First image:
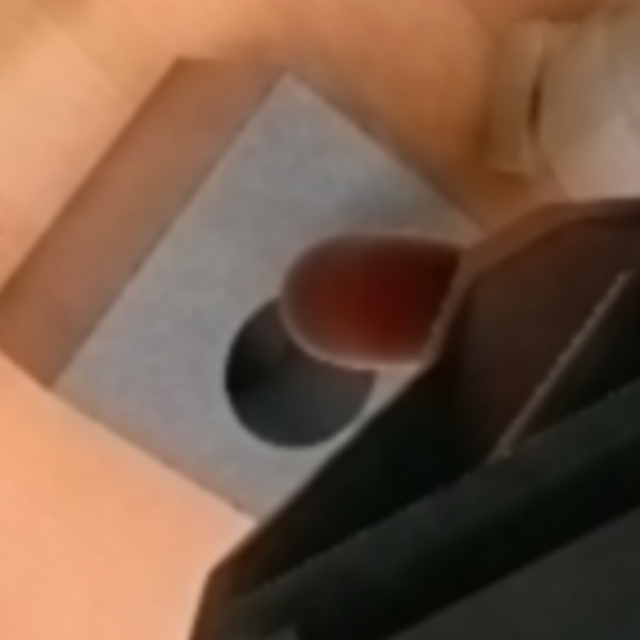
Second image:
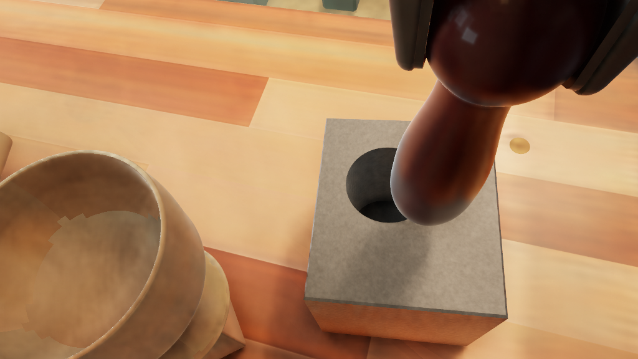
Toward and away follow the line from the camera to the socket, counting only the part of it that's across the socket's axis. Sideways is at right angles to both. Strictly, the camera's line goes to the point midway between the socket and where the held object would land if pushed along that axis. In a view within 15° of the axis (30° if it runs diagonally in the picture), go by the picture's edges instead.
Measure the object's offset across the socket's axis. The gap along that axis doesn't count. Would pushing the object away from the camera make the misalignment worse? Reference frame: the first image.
No

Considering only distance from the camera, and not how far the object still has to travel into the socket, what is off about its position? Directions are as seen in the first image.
It is too close to the camera

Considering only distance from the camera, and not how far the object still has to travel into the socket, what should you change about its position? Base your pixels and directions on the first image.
Move it farther from the camera

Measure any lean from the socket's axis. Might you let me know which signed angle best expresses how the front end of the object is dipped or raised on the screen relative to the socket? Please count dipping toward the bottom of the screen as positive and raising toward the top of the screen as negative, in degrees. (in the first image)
+9°

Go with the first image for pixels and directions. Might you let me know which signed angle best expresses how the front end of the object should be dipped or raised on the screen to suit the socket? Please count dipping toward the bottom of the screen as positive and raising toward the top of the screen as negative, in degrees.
-9°

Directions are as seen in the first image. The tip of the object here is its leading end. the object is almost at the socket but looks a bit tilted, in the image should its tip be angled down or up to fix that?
its tip should be angled up.

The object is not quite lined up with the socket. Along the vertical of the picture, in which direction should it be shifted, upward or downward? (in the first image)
Downward

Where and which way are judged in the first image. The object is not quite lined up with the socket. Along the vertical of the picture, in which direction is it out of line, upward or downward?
Upward
